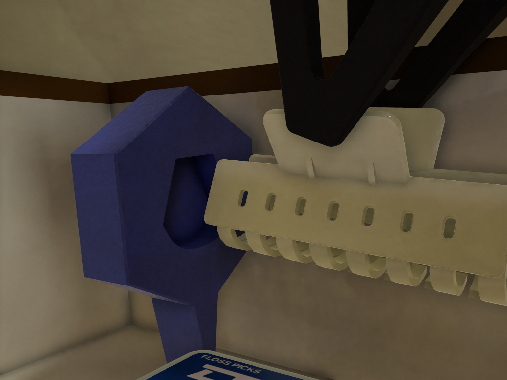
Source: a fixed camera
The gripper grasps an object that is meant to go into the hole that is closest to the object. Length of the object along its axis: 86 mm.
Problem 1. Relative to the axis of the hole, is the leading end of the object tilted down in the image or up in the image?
up
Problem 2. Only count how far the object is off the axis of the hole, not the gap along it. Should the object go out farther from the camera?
No
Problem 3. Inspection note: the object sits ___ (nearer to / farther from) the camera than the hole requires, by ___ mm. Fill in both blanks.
Farther from, 4.2 mm
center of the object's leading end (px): (234, 199)
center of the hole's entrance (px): (198, 201)
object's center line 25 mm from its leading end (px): (298, 209)
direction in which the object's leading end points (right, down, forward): [-0.82, -0.10, 0.57]
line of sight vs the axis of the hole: 49°
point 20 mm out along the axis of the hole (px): (245, 204)
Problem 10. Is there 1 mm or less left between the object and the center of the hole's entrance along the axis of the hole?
no
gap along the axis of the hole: 12.1 mm
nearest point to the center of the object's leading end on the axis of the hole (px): (226, 203)
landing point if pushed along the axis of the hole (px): (206, 198)
